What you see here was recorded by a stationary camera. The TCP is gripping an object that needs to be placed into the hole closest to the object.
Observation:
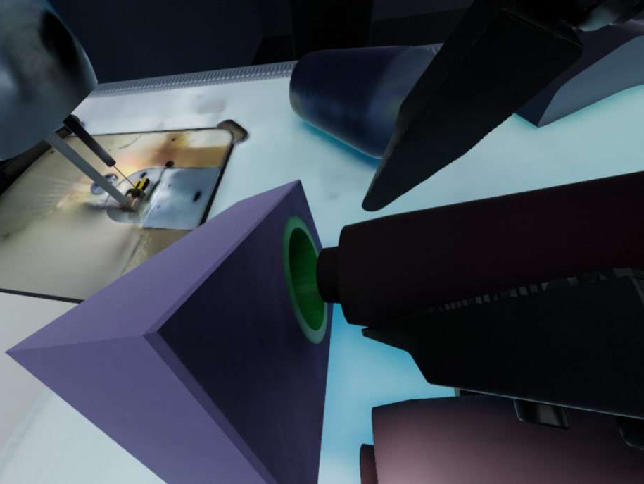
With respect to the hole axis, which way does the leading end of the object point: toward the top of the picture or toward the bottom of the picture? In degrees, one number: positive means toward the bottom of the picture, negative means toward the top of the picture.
-8
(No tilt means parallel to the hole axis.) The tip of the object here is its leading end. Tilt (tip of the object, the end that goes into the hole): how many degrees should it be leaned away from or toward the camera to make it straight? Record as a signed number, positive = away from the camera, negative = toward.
-5°
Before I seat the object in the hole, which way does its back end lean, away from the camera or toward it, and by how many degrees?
Toward the camera, by 5 degrees.
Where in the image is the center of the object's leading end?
[323, 275]
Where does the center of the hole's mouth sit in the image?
[309, 277]
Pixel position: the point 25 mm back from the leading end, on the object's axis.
[404, 271]
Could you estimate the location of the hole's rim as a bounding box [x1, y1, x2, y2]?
[288, 227, 324, 330]
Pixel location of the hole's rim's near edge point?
[291, 280]
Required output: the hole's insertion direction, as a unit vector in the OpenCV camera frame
[-0.91, 0.20, 0.37]
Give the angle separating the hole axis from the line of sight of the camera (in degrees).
74
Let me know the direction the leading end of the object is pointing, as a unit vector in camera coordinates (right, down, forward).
[-0.89, 0.06, 0.45]
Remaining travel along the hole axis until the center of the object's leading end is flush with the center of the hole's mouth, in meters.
0.0051 m
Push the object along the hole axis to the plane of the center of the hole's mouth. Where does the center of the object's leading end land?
[309, 277]
